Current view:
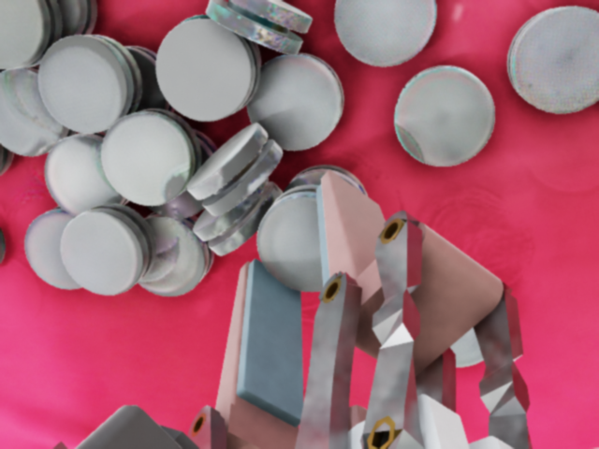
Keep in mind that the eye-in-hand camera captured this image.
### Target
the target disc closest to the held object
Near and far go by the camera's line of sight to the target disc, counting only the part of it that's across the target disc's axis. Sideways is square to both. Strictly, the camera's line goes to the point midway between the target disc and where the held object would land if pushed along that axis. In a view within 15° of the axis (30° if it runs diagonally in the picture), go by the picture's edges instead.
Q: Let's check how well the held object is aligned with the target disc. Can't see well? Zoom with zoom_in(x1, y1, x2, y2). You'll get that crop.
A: zoom_in(220, 110, 400, 290)
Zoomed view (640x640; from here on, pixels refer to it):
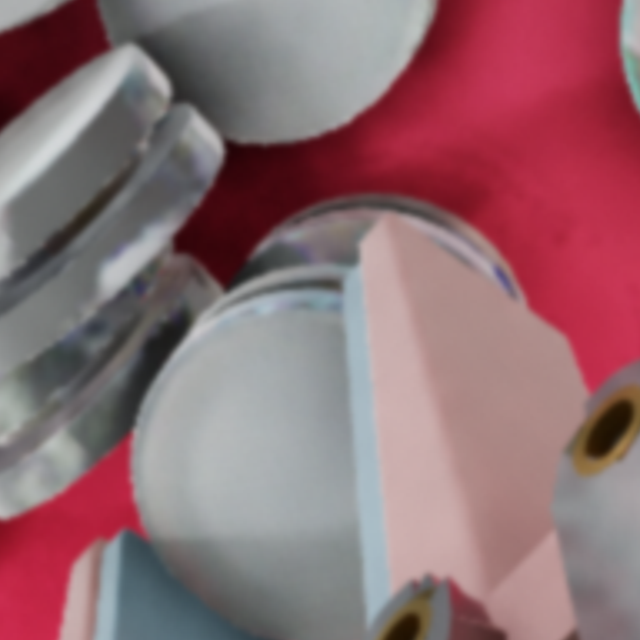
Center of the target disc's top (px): (361, 378)
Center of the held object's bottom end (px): (334, 431)
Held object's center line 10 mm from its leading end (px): (316, 471)
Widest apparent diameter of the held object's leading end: 352 px
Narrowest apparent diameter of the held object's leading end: 322 px
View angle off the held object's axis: 23.0°
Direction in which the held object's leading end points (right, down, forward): [0.18, -0.35, 0.92]
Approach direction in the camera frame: [0.17, -0.29, 0.94]
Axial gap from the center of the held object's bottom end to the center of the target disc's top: 18.4 mm
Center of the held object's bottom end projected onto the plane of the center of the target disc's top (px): (361, 376)
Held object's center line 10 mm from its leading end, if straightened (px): (317, 465)
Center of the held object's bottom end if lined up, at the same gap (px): (333, 433)

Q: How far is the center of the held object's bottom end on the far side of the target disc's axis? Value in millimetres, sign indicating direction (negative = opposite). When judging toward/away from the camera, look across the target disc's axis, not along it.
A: -0.2

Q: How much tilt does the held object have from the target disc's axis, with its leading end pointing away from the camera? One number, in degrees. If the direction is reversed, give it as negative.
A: -3.2

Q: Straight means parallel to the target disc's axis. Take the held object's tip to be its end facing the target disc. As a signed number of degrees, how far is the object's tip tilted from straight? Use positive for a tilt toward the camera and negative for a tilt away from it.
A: +3.2°
